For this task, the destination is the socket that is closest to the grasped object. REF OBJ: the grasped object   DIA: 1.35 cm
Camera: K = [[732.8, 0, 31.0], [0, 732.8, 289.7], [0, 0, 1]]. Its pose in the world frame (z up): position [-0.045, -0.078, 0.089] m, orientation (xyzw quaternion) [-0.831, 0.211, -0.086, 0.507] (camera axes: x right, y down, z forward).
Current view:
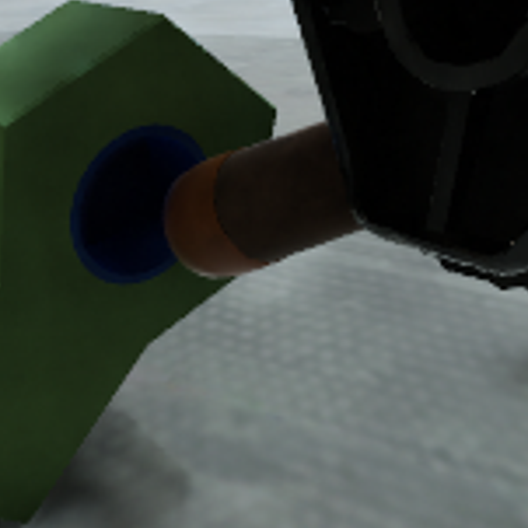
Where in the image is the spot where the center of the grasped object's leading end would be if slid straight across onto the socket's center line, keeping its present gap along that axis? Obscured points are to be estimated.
[181, 228]
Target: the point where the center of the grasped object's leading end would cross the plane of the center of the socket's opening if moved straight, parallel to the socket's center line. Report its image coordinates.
[160, 206]
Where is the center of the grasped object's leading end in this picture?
[198, 226]
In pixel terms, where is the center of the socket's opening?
[143, 207]
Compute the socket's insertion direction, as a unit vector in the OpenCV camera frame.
[-0.44, -0.40, 0.81]
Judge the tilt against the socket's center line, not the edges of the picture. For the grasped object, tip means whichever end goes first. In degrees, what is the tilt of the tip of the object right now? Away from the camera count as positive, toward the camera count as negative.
+15°
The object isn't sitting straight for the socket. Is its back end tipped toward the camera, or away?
Toward
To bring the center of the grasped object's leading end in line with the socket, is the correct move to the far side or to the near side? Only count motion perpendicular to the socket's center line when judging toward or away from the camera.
Near side
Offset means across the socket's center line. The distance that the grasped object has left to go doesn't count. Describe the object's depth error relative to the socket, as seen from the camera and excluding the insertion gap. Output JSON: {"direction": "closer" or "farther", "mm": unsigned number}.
{"direction": "farther", "mm": 2.3}
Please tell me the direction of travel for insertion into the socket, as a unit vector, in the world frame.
[0.00, 1.00, 0.00]
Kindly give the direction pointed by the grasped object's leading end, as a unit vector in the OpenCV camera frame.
[-0.42, 0.15, 0.89]
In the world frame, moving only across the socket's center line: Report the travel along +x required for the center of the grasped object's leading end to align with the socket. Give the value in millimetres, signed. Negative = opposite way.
-2.5
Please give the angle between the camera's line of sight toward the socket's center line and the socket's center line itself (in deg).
40°
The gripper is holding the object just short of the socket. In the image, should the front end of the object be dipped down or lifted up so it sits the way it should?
up
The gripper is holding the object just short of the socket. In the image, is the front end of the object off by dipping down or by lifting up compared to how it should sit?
down
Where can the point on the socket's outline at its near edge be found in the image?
[90, 179]
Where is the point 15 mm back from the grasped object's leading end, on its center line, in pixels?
[292, 193]
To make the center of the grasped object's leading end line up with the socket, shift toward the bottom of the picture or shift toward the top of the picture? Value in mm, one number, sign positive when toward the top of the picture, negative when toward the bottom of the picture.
-1.1
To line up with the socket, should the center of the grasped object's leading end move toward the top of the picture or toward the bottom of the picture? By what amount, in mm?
Down, 1.1 mm
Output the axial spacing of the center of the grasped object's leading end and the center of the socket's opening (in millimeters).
7.9 mm
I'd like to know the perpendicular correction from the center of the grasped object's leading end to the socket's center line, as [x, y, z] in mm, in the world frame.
[-2.5, 0.0, 0.4]
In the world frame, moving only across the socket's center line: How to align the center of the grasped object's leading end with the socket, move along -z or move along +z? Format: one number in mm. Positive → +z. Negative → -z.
0.4
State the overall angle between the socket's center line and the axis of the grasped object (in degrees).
32°
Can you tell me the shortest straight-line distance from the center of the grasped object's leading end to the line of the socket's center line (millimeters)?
2.5 mm
